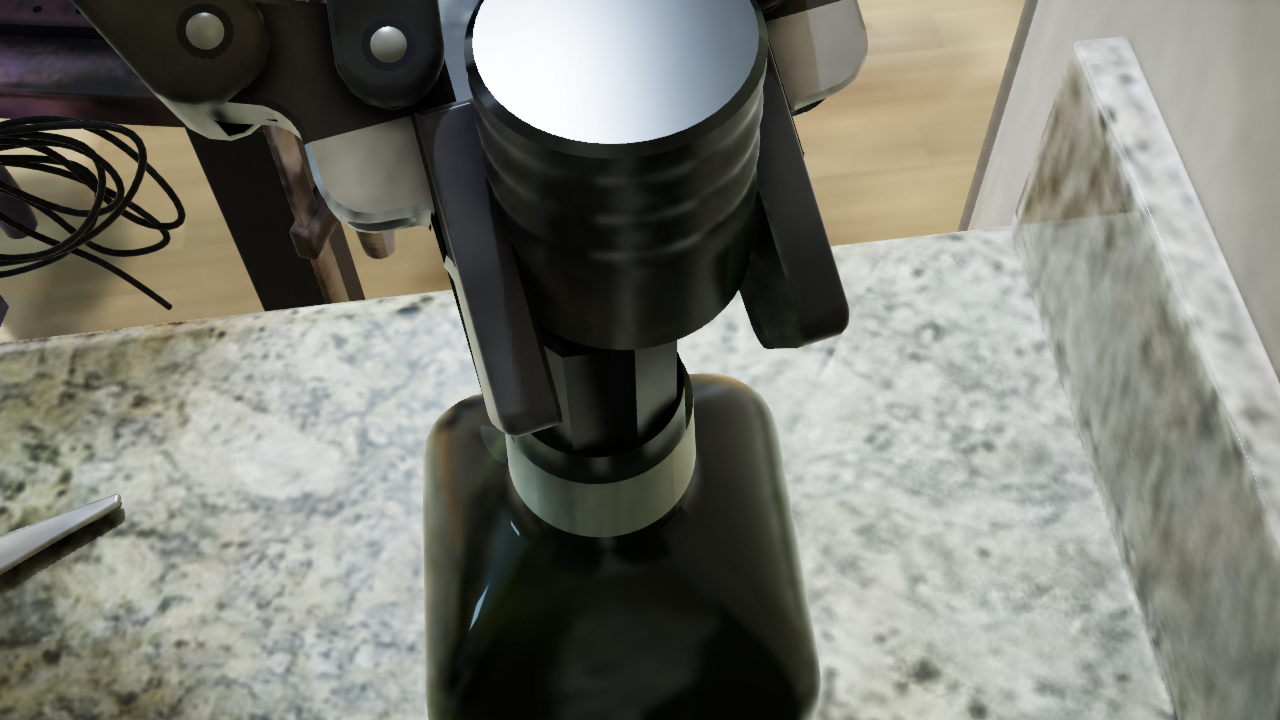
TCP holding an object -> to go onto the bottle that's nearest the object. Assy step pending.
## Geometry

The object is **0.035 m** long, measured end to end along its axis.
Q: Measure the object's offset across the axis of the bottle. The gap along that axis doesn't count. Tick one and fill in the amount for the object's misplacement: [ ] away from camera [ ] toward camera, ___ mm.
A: Toward camera, 9.5 mm
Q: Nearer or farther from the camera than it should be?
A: nearer
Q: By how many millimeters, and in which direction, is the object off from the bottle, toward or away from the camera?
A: 9.5 mm toward the camera
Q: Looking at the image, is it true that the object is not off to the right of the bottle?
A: No
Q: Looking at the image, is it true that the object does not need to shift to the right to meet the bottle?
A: Yes
